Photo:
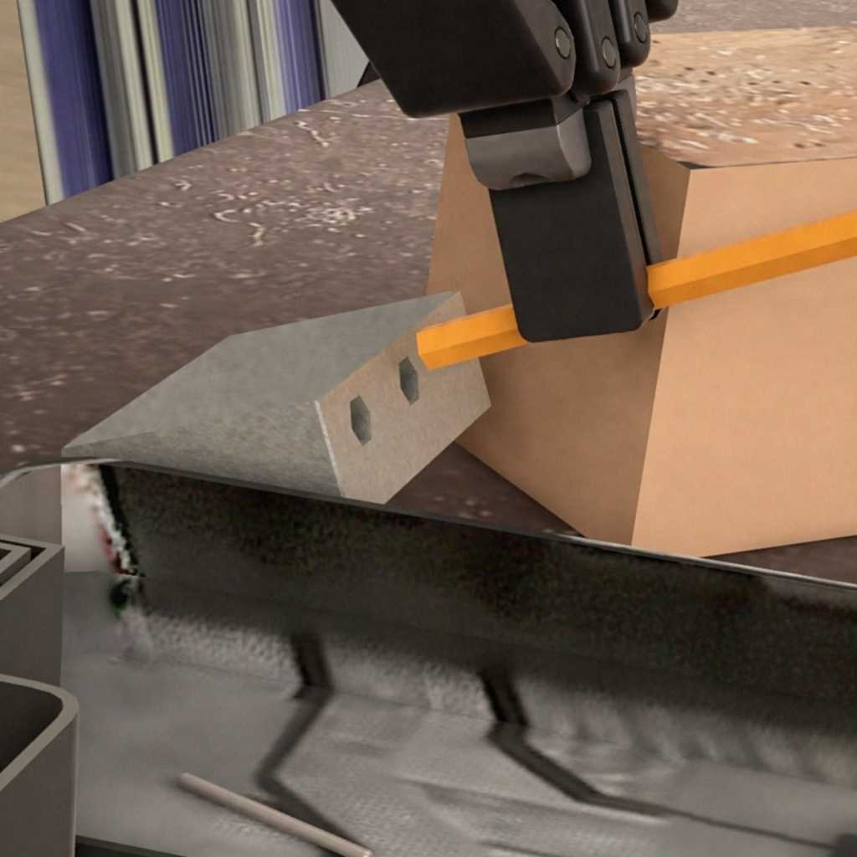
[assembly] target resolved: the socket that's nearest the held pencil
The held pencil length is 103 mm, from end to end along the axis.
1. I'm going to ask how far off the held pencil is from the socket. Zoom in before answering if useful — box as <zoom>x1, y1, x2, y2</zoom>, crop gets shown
<zoom>260, 180, 550, 470</zoom>
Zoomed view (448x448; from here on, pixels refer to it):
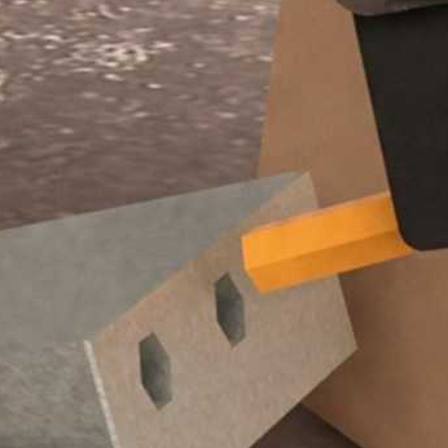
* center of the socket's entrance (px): (230, 310)
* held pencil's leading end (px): (257, 260)
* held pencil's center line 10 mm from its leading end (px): (336, 239)
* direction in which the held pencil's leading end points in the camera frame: [-0.87, 0.22, 0.43]
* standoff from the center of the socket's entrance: 7 mm
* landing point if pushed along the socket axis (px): (200, 271)
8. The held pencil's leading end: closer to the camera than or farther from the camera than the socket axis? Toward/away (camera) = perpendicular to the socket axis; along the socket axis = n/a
closer
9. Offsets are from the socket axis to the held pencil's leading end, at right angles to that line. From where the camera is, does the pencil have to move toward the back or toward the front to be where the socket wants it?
back
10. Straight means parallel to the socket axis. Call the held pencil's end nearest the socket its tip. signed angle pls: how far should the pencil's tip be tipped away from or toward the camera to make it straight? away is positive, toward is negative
-2.6°
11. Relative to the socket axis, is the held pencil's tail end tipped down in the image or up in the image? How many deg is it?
3.8° up
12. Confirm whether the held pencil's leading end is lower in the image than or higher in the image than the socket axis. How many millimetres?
5 mm higher
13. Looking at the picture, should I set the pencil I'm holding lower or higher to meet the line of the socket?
lower
